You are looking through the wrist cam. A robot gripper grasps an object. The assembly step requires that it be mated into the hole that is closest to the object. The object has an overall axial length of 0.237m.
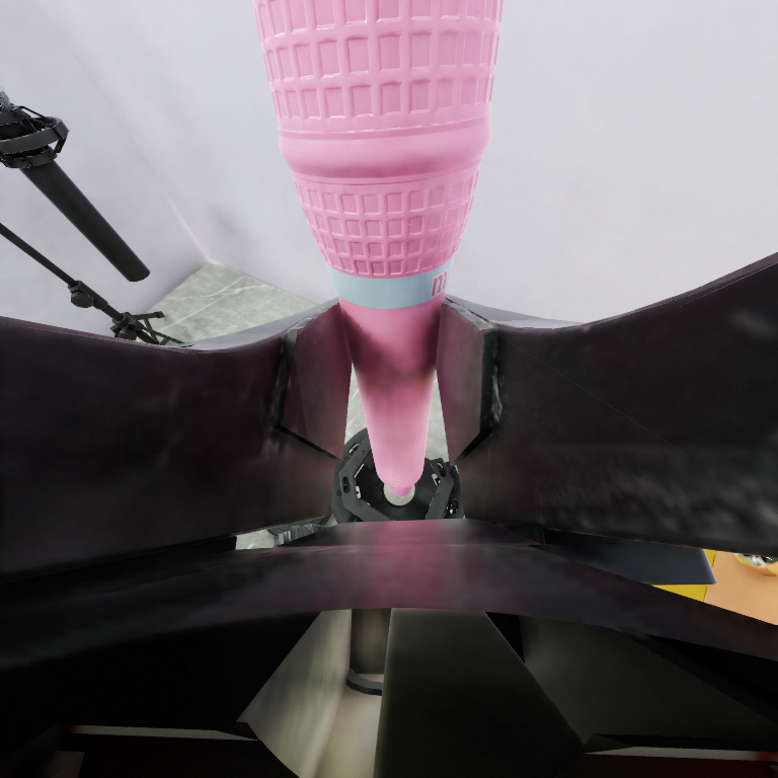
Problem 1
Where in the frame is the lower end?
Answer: (400, 486)

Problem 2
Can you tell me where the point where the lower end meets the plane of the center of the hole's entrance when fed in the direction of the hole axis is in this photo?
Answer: (401, 491)

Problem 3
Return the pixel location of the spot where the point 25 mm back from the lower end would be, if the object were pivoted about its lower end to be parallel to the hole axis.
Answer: (399, 481)

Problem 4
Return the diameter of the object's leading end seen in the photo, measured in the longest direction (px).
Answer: 22

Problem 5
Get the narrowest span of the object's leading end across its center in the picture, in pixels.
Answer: 21

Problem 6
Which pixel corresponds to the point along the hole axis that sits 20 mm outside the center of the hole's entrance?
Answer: (398, 484)

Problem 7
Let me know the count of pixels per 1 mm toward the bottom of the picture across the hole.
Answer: 1.2

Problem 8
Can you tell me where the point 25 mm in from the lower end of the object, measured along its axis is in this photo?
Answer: (399, 472)

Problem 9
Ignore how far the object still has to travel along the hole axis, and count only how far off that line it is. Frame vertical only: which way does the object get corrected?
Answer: Toward the top

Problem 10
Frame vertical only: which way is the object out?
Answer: Toward the bottom

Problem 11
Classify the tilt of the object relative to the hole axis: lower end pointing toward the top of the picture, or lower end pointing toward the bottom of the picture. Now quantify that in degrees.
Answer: 14 deg down

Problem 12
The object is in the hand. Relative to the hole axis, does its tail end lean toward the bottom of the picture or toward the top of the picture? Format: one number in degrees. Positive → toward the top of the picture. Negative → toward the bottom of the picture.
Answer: 14

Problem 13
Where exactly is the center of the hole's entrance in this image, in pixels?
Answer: (398, 488)
